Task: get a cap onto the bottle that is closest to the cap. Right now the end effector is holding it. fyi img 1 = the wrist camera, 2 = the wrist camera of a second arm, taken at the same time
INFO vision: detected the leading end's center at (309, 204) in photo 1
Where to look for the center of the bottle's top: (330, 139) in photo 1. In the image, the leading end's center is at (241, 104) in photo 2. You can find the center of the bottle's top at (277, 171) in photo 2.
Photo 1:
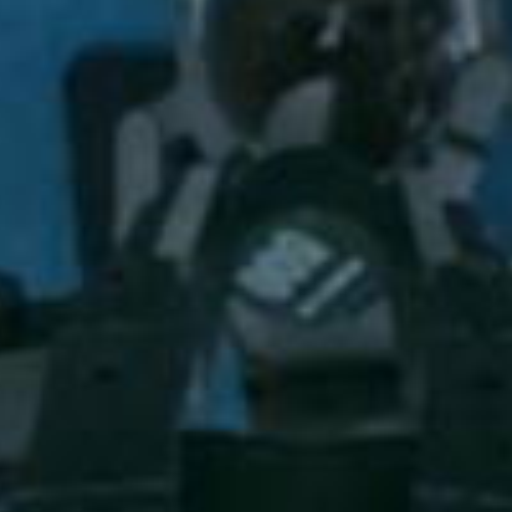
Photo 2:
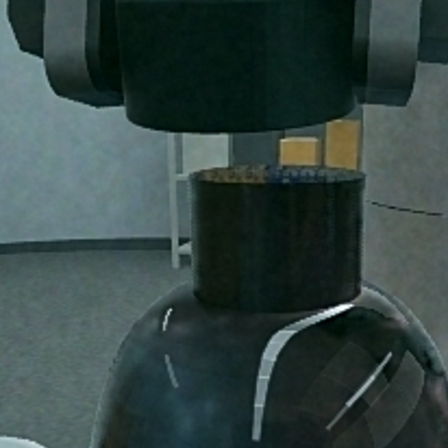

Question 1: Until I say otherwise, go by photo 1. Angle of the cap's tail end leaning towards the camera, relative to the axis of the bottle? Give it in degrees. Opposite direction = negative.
-13.6

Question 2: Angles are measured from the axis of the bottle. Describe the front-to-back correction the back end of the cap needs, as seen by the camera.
Leaning toward the camera

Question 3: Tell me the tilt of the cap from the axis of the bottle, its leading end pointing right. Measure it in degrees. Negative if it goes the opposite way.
-0.9

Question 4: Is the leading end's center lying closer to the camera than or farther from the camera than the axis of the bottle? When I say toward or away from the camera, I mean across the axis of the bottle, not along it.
farther

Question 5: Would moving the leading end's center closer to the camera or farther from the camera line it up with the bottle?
closer
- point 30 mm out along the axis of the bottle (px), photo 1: (329, 230)
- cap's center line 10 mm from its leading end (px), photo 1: (308, 247)
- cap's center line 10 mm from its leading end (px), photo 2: (239, 26)
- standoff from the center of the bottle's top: 10 mm
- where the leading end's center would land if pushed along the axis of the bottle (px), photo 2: (241, 177)
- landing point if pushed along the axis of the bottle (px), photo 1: (310, 177)
